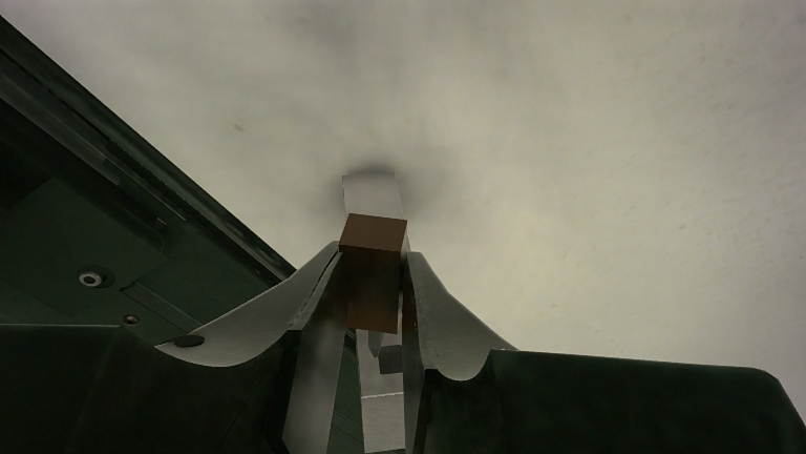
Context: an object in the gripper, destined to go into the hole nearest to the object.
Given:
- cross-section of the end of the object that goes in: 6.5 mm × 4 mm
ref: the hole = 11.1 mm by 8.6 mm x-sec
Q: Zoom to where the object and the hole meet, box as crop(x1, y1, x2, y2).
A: crop(300, 310, 410, 420)
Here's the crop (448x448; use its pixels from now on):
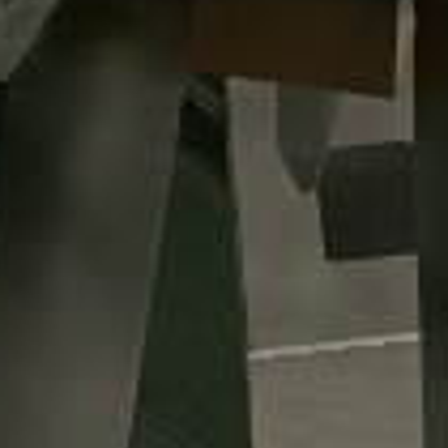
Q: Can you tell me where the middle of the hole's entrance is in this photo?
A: (370, 199)
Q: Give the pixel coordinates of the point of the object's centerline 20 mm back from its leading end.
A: (308, 18)
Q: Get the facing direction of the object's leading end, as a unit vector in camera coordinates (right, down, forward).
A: [-0.03, 0.75, 0.66]
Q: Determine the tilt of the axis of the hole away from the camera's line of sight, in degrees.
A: 35°
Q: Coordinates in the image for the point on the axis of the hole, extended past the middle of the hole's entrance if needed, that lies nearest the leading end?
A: (370, 176)
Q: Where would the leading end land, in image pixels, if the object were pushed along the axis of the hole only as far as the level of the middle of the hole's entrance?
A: (309, 199)
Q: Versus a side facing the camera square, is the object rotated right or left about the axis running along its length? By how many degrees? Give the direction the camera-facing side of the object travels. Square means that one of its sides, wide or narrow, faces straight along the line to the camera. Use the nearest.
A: Left, 11°
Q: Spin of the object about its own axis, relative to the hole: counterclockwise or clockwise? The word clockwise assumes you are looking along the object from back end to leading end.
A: Clockwise
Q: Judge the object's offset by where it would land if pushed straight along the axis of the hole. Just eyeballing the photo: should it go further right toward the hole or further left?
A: It should go further right.
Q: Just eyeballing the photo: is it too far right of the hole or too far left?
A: It's too far left.
